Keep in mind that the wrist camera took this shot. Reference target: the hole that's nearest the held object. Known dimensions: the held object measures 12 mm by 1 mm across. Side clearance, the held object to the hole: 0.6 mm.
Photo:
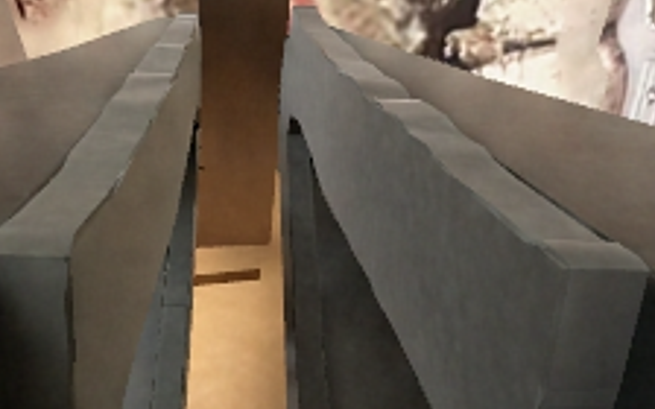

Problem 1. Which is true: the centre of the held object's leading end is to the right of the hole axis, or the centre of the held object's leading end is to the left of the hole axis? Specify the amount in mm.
Right, 3.5 mm

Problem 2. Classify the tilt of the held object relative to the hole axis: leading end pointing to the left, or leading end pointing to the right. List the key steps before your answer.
Leading end at [231, 243]
30 mm back along its center line: [235, 106]
If it were straight, that would be at [186, 98]
The difference has a component of 43.2 px to the right
At about 7.98 px/mm, that's 43.2 / 7.98 = 5.4 mm
Its back end leans asin(5.4 / 30) = 10° that way, so its leading end points to the left
=> Left

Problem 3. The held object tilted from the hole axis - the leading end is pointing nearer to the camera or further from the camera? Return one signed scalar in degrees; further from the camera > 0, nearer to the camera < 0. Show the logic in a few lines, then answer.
Leading end at [231, 243]
30 mm back along its center line: [235, 106]
If it were straight, that would be at [186, 98]
The difference has a component of 17.5 px nearer to the camera
At about 5.08 px/mm, that's 17.5 / 5.08 = 3.4 mm
Its back end leans asin(3.4 / 30) = 7° that way, so its leading end points further from the camera
=> 7

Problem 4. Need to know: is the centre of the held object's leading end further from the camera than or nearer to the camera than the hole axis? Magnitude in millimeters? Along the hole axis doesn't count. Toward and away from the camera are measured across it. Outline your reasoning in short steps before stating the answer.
Leading end at [231, 243], hole at [218, 278]
Gap along the axis ≈ 4.0 mm
Pushed straight in, it lands at [236, 259]
Its miss has a component of 12.4 px further from the camera
Scale that way ≈ 5.05 px/mm
Offset = 12.4 / 5.05 = 2.5 mm
=> Further, 2.5 mm
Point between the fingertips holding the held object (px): [241, 63]
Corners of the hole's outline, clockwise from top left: [178, 276], [260, 268], [260, 279], [177, 288]
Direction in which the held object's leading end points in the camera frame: [-0.04, 0.66, 0.75]
